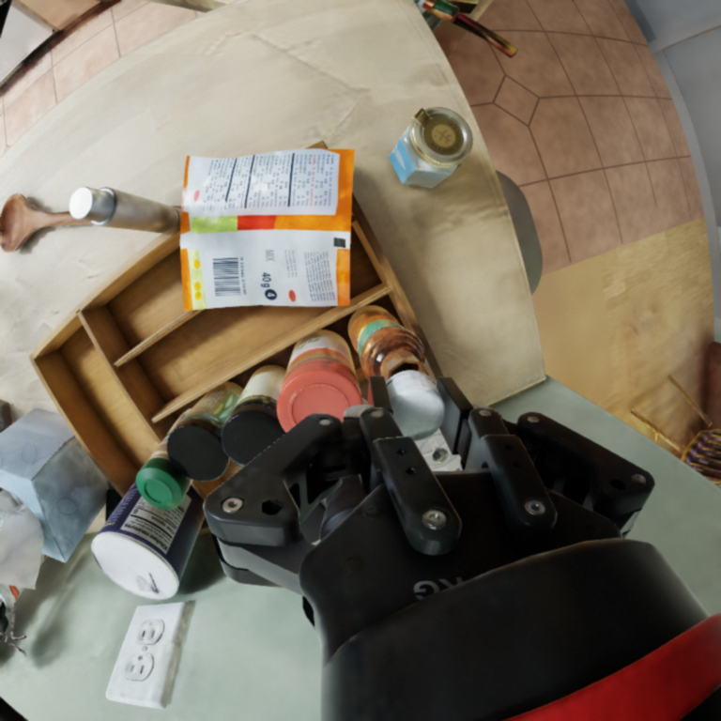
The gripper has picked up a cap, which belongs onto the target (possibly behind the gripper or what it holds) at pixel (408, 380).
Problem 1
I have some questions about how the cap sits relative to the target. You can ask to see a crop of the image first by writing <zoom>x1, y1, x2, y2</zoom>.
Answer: <zoom>320, 330, 440, 450</zoom>
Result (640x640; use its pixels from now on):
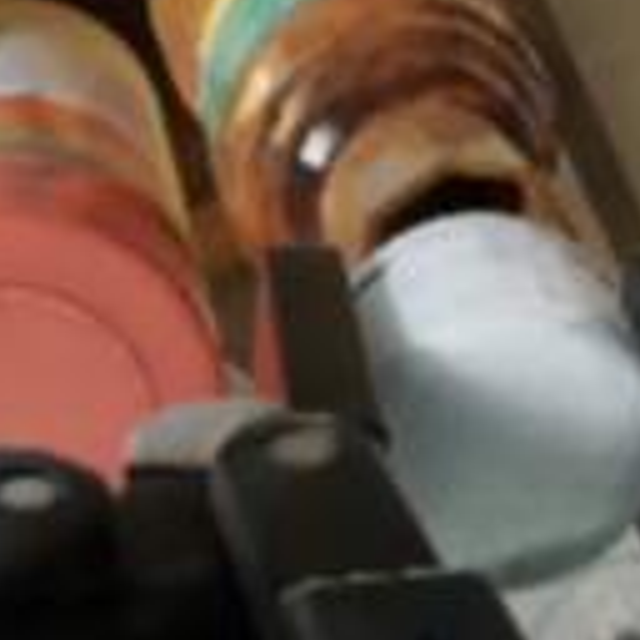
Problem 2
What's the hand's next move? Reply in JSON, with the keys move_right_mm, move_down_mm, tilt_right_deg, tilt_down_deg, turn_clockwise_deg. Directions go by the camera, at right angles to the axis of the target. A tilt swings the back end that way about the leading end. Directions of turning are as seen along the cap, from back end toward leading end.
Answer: {"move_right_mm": 3.9, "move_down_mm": -2.7, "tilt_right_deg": 4, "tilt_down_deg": 0, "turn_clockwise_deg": 0}
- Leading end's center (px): (472, 364)
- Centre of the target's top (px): (468, 268)
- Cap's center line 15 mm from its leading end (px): (500, 431)
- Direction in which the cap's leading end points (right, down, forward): [-0.04, -0.28, 0.96]
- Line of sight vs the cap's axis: 25°
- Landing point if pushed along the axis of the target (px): (430, 294)
